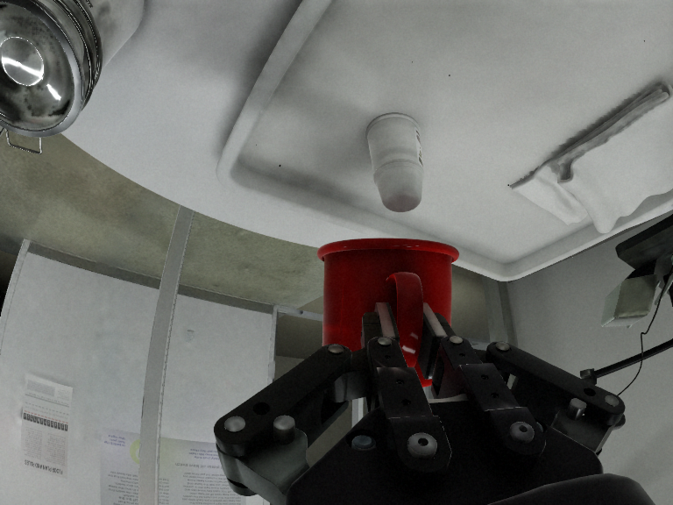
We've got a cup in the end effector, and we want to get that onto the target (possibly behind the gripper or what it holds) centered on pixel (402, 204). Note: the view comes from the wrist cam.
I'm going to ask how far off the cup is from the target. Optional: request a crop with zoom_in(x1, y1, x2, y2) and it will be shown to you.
zoom_in(290, 130, 530, 370)
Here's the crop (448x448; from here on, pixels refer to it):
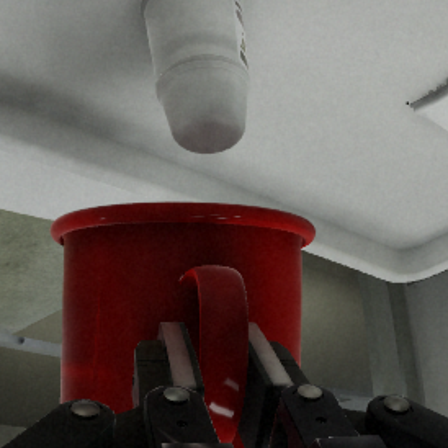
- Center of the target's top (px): (209, 139)
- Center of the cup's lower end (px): (182, 227)
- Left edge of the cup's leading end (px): (55, 227)
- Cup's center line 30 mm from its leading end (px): (181, 313)
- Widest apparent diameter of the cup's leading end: 262 px
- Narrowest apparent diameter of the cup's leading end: 48 px
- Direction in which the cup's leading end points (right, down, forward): [0.03, -0.98, 0.17]
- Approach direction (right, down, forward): [0.02, -0.90, 0.45]
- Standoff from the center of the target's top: 35 mm
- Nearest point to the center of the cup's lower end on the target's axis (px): (217, 223)
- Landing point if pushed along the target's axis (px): (177, 143)
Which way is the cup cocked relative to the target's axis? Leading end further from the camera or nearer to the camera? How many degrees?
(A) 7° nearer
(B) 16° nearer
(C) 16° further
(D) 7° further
B
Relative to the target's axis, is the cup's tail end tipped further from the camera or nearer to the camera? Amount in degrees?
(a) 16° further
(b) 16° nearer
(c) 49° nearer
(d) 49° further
a
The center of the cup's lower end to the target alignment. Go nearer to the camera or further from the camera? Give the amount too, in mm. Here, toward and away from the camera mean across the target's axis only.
Nearer, 1 mm
